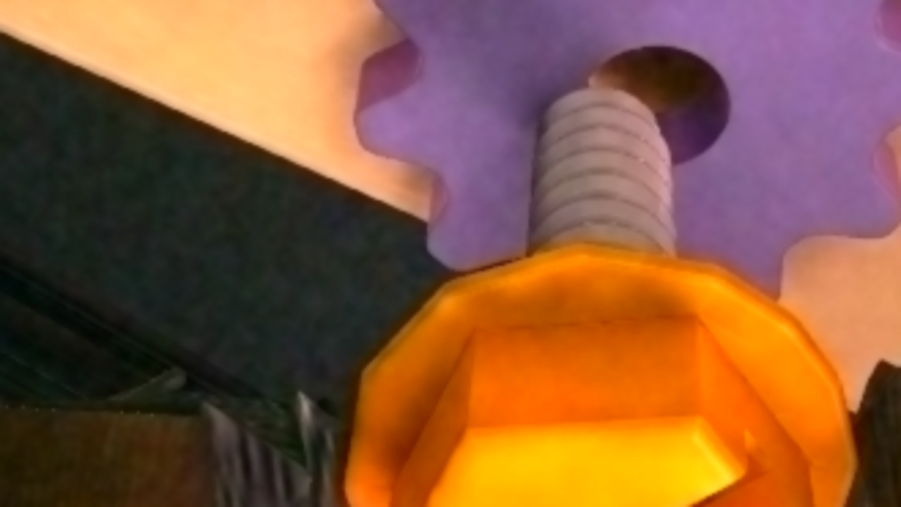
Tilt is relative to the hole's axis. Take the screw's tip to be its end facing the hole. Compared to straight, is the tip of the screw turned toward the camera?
No
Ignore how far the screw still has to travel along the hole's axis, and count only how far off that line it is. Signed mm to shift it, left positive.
-5.1 mm
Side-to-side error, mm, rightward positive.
-5.1 mm
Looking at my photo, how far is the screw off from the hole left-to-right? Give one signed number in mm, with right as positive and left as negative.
-5.1 mm
